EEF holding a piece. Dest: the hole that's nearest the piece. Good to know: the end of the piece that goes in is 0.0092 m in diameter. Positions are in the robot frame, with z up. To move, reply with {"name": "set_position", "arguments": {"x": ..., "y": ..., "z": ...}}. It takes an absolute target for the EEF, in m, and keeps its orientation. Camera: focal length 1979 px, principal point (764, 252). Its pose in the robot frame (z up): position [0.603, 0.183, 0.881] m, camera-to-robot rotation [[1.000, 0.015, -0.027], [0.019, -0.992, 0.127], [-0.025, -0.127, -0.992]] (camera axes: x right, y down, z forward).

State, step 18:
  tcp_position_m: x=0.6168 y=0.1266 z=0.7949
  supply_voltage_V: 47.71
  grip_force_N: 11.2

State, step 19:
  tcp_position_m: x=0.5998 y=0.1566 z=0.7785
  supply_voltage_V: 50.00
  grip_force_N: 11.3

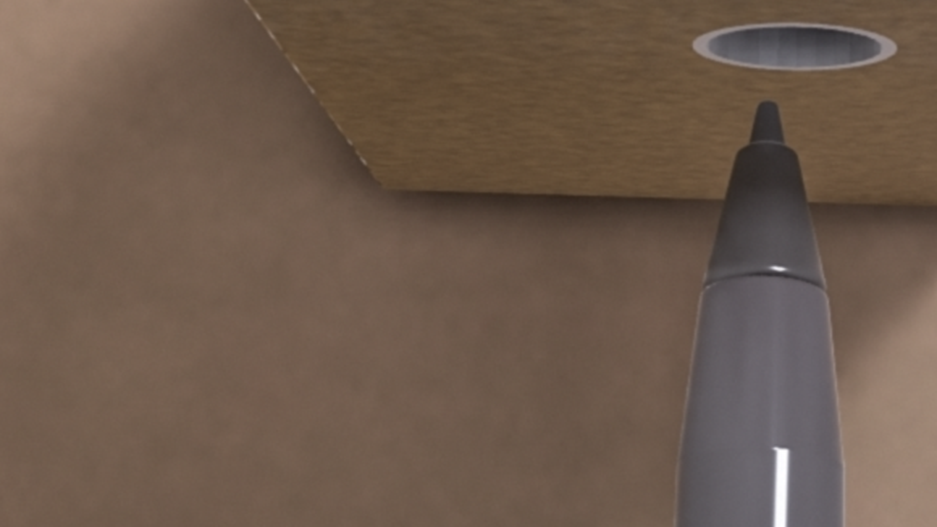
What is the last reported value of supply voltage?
50.00 V

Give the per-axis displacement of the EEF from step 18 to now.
x=-0.0170 y=0.0300 z=-0.0164
